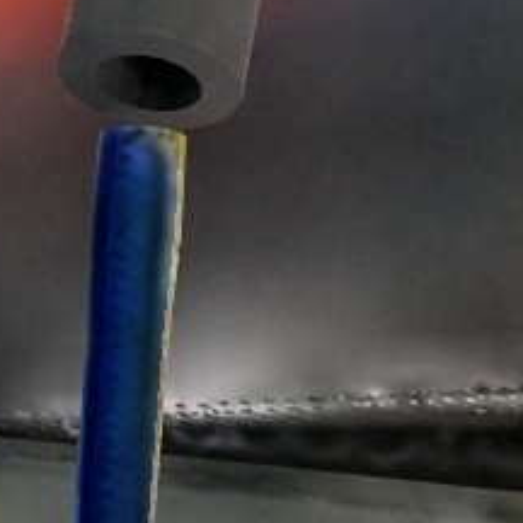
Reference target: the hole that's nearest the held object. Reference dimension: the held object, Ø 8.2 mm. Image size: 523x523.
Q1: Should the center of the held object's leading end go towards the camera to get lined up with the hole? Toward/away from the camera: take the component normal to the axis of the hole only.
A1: yes

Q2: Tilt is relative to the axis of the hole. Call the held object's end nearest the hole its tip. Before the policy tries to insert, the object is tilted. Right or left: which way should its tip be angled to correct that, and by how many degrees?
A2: Right, 7 degrees

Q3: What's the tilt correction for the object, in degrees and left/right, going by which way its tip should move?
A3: 7° right

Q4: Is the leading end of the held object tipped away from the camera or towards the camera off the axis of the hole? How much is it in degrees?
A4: 13° towards

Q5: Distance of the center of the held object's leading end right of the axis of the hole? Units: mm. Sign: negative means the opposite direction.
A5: 0

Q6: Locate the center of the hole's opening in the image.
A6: [148, 84]

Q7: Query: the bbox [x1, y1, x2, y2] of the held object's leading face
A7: [99, 125, 186, 145]

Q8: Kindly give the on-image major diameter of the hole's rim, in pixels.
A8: 108

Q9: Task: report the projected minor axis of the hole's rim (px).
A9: 53

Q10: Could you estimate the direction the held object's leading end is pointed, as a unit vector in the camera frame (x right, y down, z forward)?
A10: [0.08, -1.00, 0.04]

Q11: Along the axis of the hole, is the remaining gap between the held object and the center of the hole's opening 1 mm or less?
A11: no

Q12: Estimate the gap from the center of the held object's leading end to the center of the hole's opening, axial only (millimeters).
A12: 4

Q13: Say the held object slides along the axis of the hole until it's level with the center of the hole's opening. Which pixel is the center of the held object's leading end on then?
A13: [151, 95]

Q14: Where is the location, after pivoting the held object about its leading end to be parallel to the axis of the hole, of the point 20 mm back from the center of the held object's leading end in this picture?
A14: [99, 343]

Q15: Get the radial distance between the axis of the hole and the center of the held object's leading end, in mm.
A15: 2
